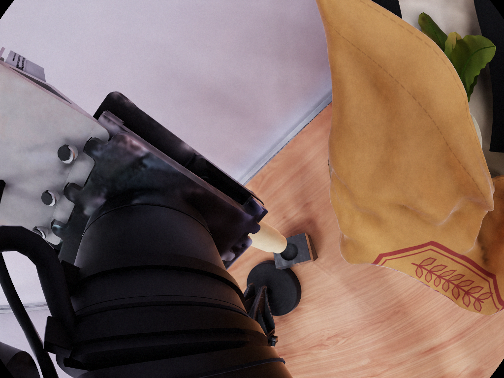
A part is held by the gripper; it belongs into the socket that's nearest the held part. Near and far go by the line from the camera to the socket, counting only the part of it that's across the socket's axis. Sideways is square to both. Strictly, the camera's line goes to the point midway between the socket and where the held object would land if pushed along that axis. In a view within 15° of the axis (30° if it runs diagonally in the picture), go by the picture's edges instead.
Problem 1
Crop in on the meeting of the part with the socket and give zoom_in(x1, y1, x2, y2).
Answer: zoom_in(230, 190, 330, 290)
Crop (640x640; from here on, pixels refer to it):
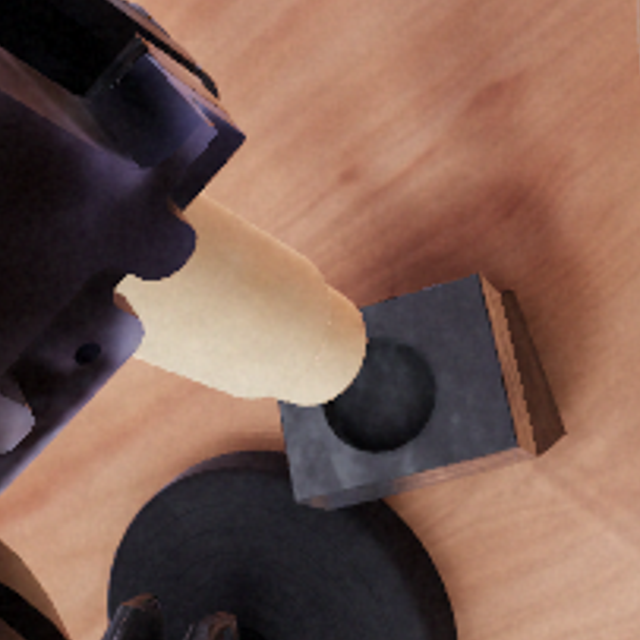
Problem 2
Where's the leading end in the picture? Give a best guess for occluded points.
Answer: [316, 349]
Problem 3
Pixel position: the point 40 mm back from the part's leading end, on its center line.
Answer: [208, 296]
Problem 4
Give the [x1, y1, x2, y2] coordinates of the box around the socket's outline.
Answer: [321, 336, 436, 452]
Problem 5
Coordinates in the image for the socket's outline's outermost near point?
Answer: [428, 420]
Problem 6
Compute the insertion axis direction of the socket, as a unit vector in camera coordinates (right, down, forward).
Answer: [0.43, 0.41, 0.80]
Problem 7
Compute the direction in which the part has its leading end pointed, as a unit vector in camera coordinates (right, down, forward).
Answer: [0.61, 0.45, 0.66]
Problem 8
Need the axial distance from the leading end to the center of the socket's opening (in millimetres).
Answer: 31.9 mm
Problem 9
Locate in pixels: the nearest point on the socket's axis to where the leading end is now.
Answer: [336, 372]
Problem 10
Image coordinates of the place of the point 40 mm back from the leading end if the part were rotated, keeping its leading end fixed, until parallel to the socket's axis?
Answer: [248, 310]
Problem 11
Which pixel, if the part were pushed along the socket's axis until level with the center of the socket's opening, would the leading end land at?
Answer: [360, 373]
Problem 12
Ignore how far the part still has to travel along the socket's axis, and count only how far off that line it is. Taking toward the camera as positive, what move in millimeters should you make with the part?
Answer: 6.5 mm
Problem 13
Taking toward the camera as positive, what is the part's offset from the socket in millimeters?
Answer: -6.5 mm
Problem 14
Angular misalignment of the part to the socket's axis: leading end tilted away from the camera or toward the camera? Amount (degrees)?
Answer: Toward, 13°
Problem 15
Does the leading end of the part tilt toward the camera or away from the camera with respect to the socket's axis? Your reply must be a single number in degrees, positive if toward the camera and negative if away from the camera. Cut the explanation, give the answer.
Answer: 13
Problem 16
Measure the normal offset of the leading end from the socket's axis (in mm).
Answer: 6.9 mm
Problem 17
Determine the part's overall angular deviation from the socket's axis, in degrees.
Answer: 13°
